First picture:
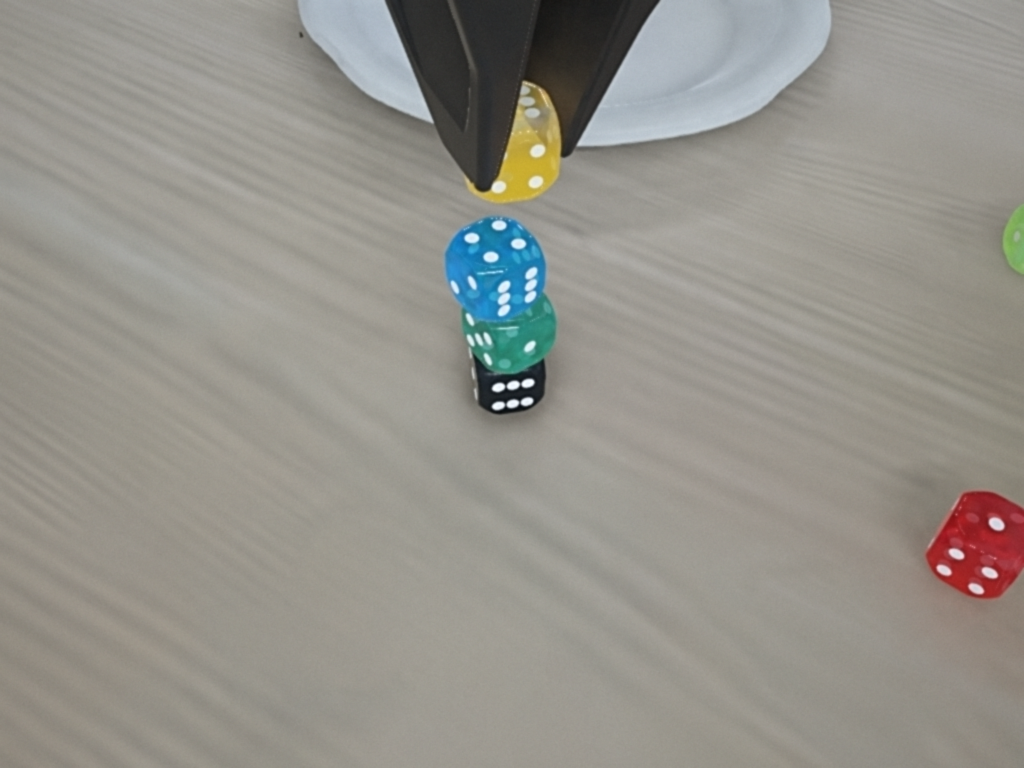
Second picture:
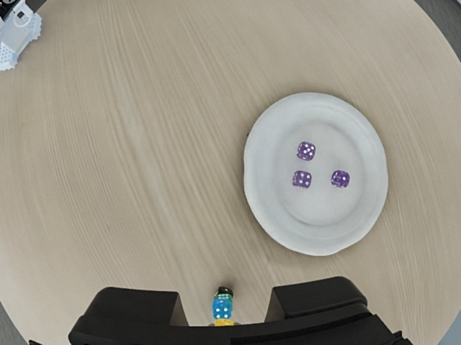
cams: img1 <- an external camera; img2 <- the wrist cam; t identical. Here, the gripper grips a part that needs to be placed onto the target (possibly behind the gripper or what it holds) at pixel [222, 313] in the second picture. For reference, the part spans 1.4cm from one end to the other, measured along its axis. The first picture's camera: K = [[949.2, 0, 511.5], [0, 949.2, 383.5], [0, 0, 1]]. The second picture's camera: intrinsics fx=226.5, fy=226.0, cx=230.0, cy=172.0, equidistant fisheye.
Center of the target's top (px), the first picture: (495, 240)
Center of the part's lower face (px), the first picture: (506, 177)
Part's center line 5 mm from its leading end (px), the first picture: (507, 152)
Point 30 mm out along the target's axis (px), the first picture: (496, 93)
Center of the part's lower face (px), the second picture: (223, 326)
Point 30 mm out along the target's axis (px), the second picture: (223, 334)
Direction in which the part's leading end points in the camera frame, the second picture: [-0.06, 0.11, 0.99]
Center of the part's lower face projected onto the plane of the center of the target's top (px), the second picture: (222, 315)
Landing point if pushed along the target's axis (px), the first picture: (505, 248)

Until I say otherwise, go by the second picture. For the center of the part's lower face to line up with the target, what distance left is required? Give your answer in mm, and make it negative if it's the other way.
+0.4

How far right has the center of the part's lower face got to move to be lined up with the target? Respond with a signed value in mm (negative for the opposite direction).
-0.4

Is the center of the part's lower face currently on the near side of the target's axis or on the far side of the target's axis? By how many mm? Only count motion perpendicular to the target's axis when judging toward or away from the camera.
Far side, 2.5 mm

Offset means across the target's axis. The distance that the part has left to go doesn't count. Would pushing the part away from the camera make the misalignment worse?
Yes
